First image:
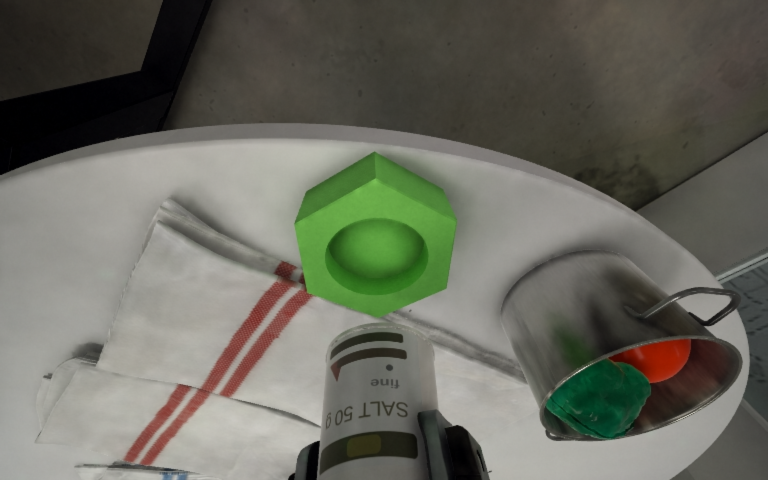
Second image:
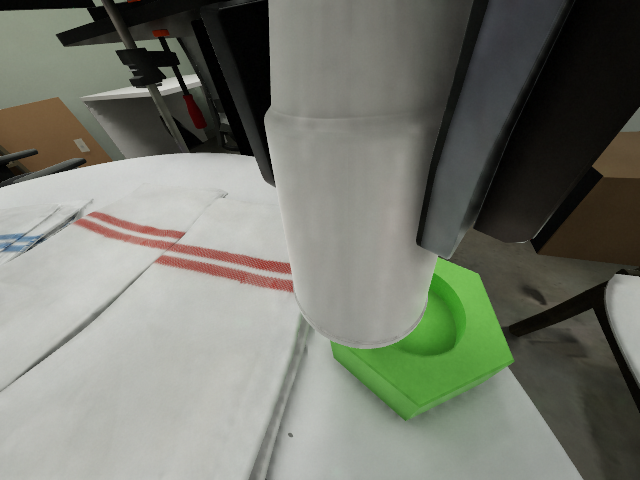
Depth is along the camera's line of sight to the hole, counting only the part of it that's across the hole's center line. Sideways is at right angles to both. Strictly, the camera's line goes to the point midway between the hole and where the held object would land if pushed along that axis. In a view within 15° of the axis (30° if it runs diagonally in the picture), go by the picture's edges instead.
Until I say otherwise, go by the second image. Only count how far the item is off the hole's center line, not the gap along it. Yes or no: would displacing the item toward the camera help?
No

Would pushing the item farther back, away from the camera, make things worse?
No

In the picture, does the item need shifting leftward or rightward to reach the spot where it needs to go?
It needs shifting rightward.

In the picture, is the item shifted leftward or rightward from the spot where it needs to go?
It's shifted leftward.

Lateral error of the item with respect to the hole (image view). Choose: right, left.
Left
